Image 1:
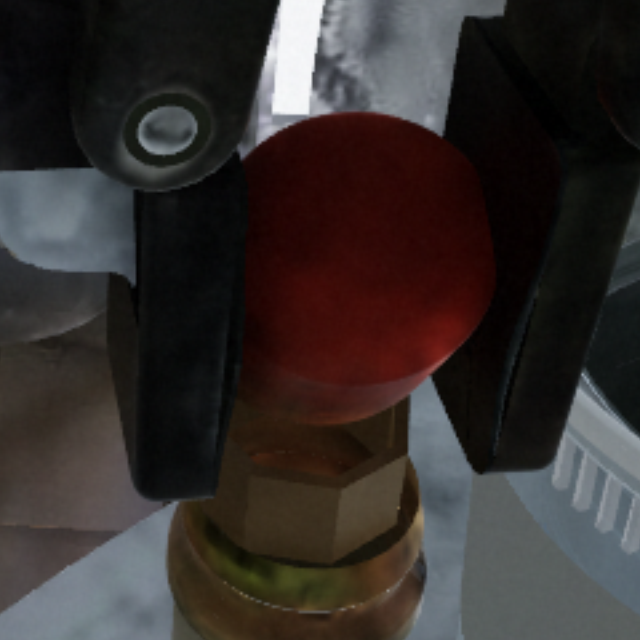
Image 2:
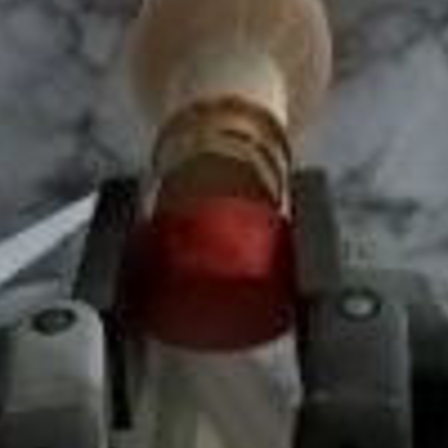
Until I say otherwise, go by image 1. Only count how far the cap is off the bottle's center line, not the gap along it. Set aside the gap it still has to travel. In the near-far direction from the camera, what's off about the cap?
It's too far from the camera.
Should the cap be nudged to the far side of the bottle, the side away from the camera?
No
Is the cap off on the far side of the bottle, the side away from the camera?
Yes
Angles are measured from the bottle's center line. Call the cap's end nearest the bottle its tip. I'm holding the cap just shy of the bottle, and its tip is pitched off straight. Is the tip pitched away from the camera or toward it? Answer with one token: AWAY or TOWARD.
AWAY
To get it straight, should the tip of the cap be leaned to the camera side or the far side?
Lean it 30° to the camera side.
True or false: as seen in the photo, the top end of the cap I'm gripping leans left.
False
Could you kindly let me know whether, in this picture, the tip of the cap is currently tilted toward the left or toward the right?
The tip is tilted toward the left.
